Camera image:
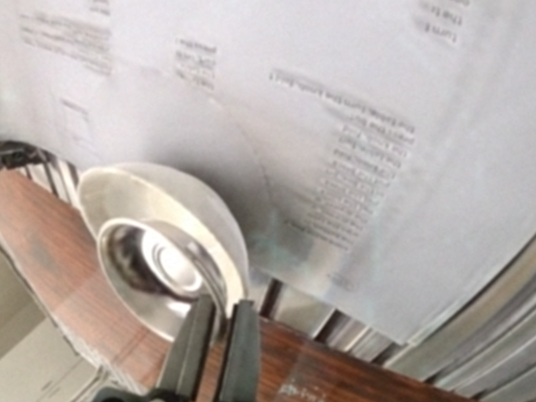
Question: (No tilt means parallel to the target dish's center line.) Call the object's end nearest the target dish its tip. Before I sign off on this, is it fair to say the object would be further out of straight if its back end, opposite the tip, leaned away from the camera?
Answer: No

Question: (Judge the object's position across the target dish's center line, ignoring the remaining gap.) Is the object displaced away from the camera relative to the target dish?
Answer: No

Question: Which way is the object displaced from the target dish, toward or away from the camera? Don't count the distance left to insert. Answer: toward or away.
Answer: toward

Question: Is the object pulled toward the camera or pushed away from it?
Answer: pulled

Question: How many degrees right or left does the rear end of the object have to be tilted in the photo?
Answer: 6° right.

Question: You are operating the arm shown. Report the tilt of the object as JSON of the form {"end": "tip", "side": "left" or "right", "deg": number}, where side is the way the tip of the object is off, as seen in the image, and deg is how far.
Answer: {"end": "tip", "side": "right", "deg": 6}

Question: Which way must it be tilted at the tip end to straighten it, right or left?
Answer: left

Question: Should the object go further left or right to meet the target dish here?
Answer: left

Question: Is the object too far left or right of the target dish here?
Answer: right
